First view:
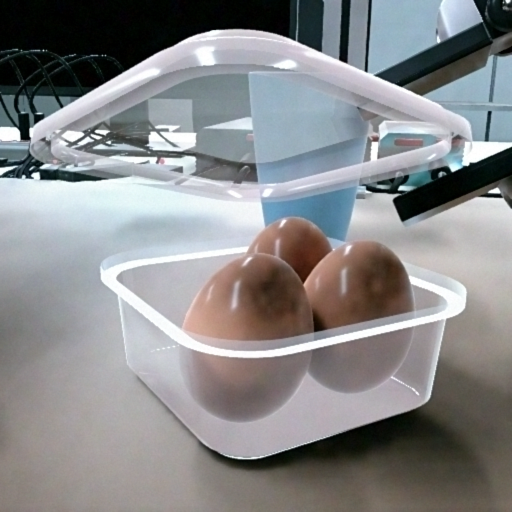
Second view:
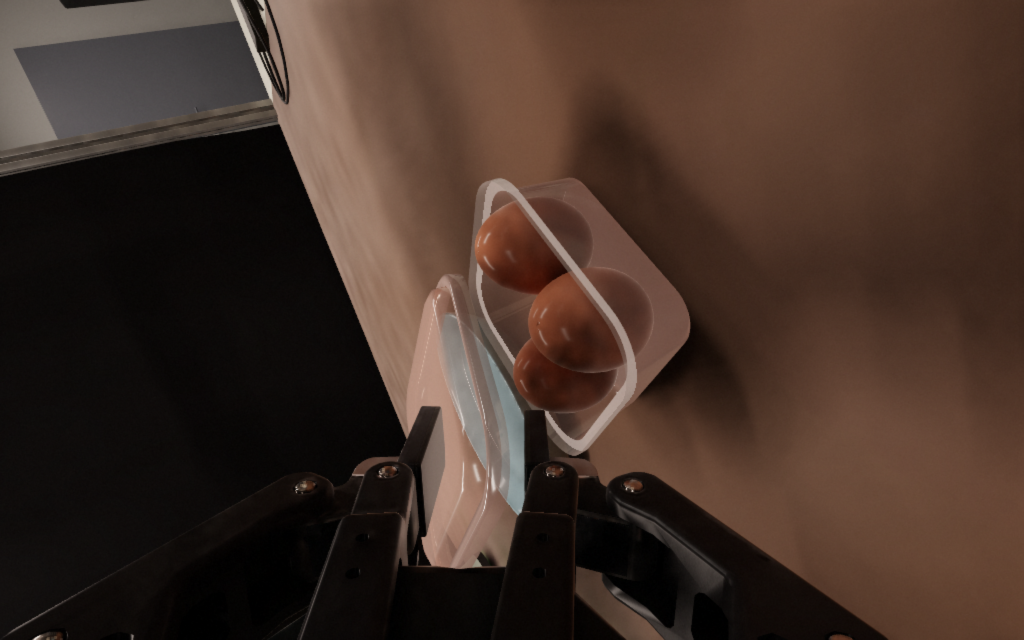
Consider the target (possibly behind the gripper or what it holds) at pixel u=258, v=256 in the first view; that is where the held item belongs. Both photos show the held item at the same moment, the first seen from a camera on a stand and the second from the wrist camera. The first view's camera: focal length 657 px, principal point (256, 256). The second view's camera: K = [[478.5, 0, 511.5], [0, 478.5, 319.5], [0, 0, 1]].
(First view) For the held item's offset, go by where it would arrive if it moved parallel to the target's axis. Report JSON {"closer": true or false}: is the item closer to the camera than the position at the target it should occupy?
{"closer": true}

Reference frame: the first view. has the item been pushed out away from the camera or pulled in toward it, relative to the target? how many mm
pulled in toward the camera, 3.5 mm

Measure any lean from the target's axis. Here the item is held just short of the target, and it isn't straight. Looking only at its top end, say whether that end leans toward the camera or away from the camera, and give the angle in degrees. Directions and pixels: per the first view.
Away from the camera, 22°

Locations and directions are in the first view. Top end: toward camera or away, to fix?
toward

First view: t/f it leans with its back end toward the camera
false

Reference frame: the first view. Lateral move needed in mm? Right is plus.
3.6 mm
